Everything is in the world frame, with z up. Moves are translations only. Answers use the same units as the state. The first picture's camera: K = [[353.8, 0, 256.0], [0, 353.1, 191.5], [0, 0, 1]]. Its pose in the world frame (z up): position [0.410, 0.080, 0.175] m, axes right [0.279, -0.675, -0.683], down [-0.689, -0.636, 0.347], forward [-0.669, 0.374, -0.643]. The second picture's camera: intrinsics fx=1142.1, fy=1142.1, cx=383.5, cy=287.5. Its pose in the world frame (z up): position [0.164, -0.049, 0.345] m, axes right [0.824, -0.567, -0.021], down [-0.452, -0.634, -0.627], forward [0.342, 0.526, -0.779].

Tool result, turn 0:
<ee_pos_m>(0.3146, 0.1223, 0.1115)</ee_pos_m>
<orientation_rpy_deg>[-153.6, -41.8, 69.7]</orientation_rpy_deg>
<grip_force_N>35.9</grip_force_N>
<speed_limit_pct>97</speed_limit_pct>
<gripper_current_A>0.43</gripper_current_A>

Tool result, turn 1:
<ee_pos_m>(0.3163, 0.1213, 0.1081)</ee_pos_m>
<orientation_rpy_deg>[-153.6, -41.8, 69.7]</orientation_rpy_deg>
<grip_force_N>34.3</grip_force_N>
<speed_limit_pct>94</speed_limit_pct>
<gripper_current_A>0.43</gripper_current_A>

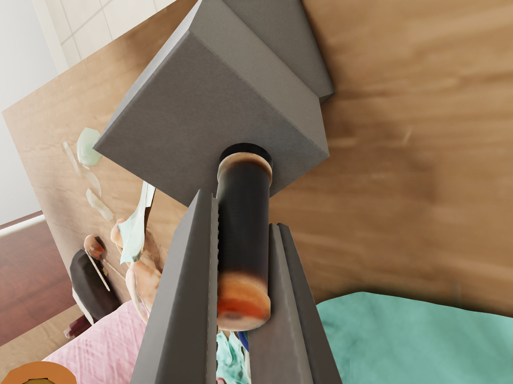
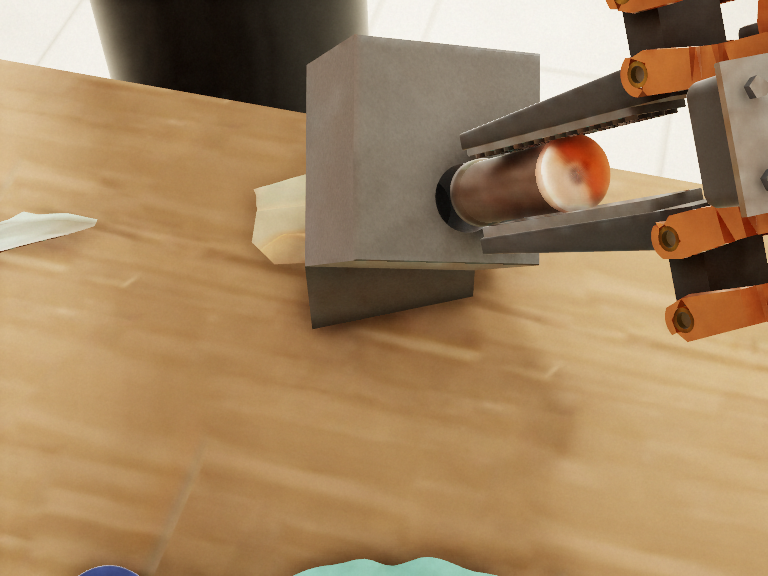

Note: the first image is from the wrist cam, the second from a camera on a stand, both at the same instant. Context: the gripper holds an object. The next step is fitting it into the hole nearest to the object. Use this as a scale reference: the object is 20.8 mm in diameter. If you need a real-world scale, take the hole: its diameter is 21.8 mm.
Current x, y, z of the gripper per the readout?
(0.3163, 0.1213, 0.1081)
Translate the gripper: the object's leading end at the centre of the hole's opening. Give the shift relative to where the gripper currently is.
(-0.0015, 0.0043, -0.0049)
